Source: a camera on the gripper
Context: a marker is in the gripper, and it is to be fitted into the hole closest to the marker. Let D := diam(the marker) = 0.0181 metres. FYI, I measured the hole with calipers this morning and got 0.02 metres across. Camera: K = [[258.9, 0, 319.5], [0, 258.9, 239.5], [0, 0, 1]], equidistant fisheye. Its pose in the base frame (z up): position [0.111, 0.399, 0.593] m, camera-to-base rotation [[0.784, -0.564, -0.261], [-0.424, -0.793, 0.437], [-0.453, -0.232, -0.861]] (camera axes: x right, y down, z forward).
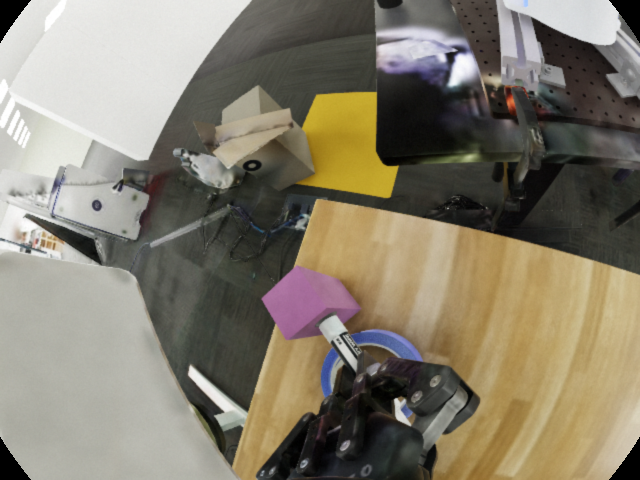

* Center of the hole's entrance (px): [325, 319]
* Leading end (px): [327, 321]
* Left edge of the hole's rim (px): [316, 326]
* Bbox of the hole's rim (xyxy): [316, 312, 335, 326]
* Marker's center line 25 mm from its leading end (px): [344, 345]
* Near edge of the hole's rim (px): [324, 317]
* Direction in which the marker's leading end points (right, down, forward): [-0.53, -0.65, 0.54]
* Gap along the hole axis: 2.6 mm
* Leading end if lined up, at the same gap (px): [327, 321]
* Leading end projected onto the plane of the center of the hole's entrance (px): [326, 319]
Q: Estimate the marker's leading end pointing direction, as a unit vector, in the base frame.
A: [-0.19, 0.98, -0.08]
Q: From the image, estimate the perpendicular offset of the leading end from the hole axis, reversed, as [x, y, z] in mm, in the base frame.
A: [0.0, 0.0, 0.3]
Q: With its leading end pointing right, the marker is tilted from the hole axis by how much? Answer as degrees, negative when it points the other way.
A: 1
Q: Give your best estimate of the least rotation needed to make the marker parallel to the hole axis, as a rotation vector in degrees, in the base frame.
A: [4, 1, -1]
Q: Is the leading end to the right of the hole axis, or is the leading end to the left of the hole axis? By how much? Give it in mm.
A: Right, 0.1 mm
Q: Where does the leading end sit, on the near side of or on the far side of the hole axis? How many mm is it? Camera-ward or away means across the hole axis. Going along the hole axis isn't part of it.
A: Hard to tell from this view: probably between 2.0 mm to the near side and 13.0 mm to the far side. I'd look again from closer, or from another side.
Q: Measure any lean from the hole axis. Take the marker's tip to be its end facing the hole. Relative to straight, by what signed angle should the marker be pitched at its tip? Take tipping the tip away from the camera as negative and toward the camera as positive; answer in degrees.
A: +5°
